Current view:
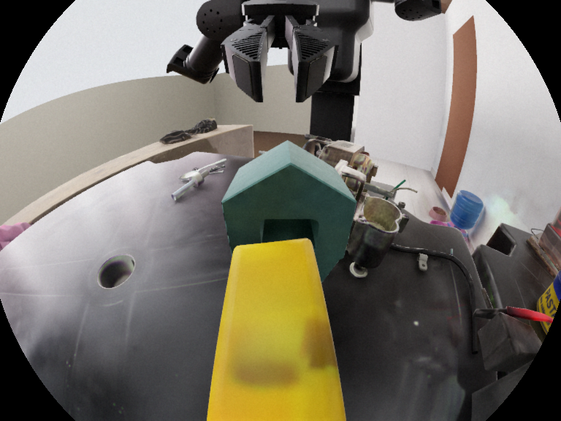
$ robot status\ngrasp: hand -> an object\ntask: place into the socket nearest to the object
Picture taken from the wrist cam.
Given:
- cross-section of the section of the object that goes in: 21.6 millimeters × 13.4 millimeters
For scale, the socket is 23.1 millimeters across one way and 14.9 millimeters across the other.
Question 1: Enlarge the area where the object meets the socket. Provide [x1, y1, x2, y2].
[110, 91, 440, 421]
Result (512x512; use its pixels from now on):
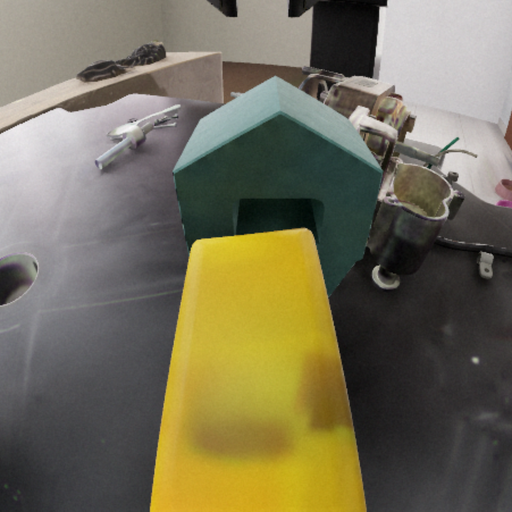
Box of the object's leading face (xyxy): [192, 222, 313, 281]
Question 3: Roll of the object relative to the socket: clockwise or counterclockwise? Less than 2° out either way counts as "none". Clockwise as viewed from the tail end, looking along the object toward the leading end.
Counterclockwise
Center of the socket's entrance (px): (278, 222)
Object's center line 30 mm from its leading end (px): (250, 424)
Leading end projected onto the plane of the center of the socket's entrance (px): (258, 187)
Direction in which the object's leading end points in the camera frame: [0.00, -0.51, 0.86]
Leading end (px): (256, 255)
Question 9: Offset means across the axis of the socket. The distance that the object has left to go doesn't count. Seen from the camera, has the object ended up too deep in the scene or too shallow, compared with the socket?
Too shallow
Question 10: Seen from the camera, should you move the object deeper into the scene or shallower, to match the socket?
Deeper
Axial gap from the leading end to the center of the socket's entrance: 22.6 mm
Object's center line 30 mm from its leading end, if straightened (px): (250, 425)
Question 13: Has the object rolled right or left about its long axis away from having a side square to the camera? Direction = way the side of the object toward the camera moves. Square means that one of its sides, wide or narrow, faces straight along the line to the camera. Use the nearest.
Left
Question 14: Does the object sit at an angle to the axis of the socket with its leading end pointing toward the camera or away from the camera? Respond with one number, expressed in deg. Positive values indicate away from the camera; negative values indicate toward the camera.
+1
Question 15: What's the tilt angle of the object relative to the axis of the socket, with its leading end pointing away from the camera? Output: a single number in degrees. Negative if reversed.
+1
